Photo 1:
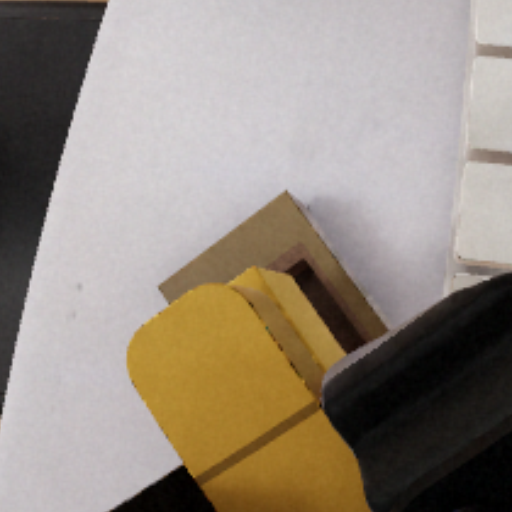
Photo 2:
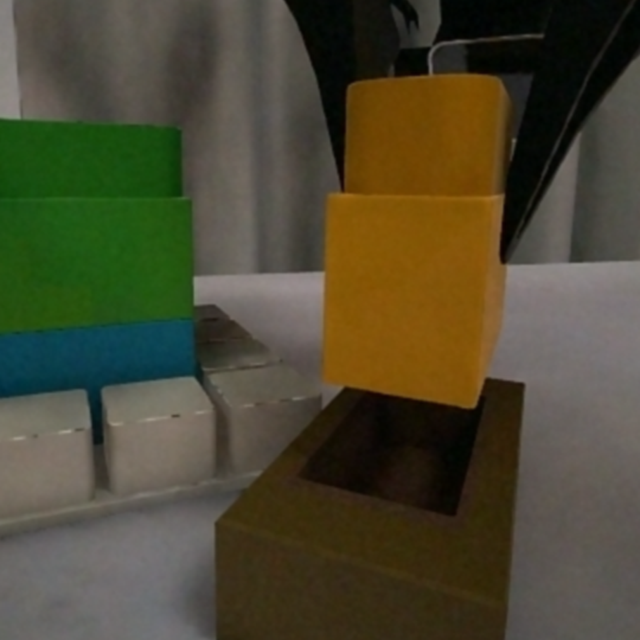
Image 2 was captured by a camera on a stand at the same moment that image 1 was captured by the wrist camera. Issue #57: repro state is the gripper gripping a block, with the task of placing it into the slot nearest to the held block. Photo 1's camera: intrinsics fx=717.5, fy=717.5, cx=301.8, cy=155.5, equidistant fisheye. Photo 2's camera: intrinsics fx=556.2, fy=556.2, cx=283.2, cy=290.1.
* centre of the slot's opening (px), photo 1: [324, 380]
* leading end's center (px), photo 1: [311, 404]
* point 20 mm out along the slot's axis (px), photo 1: [312, 388]
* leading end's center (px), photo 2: [425, 351]
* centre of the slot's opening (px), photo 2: [406, 430]
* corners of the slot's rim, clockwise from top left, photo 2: [377, 378], [486, 396], [455, 517], [294, 477]
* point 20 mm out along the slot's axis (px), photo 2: [411, 350]
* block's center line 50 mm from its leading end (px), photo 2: [440, 133]
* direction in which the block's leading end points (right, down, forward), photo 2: [-0.01, 0.98, 0.20]
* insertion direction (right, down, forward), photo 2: [-0.01, 0.98, 0.20]
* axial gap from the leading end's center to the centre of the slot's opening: 19.3 mm
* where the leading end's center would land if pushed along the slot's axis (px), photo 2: [420, 427]
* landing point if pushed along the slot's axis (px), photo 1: [322, 395]
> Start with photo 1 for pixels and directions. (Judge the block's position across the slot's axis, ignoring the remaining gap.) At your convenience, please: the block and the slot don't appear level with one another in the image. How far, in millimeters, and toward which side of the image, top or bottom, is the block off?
Toward the bottom, 4.2 mm
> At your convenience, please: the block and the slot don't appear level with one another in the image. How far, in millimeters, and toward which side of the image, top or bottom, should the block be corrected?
Toward the top, 4.2 mm
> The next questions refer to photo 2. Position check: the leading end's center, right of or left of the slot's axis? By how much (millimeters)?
right, 3.3 mm
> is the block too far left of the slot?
no
